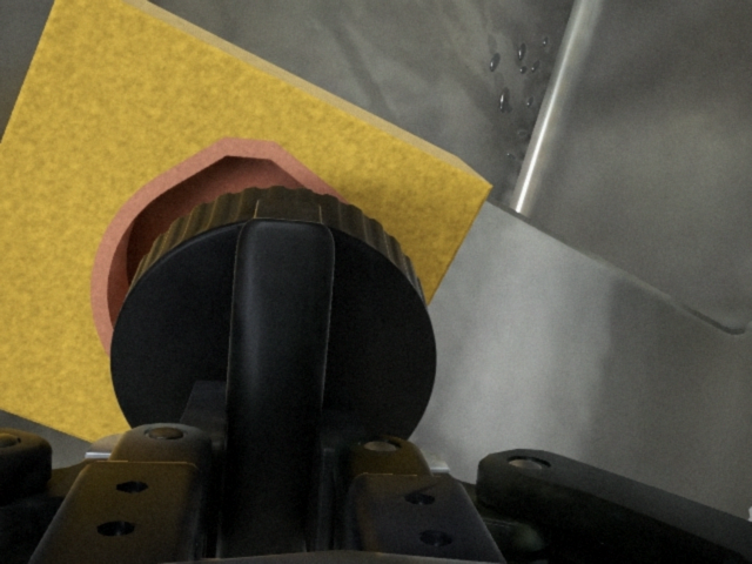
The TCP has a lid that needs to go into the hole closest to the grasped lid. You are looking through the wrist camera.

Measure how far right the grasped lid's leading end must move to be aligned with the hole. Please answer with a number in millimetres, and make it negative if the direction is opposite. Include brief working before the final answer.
Leading end at [279, 327], hole at [240, 299]
Gap along the axis ≈ 32.0 mm
Pushed straight in, it lands at [279, 284]
Its miss has a component of 37.6 px right
Scale that way ≈ 3.75 px/mm
Offset = 37.6 / 3.75 = 10.0 mm
=> -10.0
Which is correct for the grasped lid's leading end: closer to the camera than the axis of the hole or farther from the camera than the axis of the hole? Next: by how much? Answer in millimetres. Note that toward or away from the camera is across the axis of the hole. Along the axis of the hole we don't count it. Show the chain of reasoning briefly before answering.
Leading end at [279, 327], hole at [240, 299]
Gap along the axis ≈ 32.0 mm
Pushed straight in, it lands at [279, 284]
Its miss has a component of 17.3 px closer to the camera
Scale that way ≈ 3.52 px/mm
Offset = 17.3 / 3.52 = 4.9 mm
=> closer, 4.9 mm
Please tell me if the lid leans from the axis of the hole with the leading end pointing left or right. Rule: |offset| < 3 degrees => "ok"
ok
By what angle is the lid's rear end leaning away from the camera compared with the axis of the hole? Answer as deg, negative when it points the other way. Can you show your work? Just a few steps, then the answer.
Leading end at [279, 327]
50 mm back along its center line: [271, 455]
If it were straight, that would be at [278, 429]
The difference has a component of 26.9 px farther from the camera
At about 5.06 px/mm, that's 26.9 / 5.06 = 5.3 mm
Its rear end leans asin(5.3 / 50) = 6° that way, so its leading end points closer to the camera
=> +6
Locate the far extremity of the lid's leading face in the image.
[268, 450]
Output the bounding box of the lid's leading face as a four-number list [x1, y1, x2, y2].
[127, 185, 426, 449]
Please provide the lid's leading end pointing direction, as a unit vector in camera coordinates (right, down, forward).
[-0.08, -0.41, 0.91]
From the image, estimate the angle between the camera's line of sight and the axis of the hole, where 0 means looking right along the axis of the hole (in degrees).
19 degrees
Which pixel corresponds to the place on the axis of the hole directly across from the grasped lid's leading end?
[234, 344]
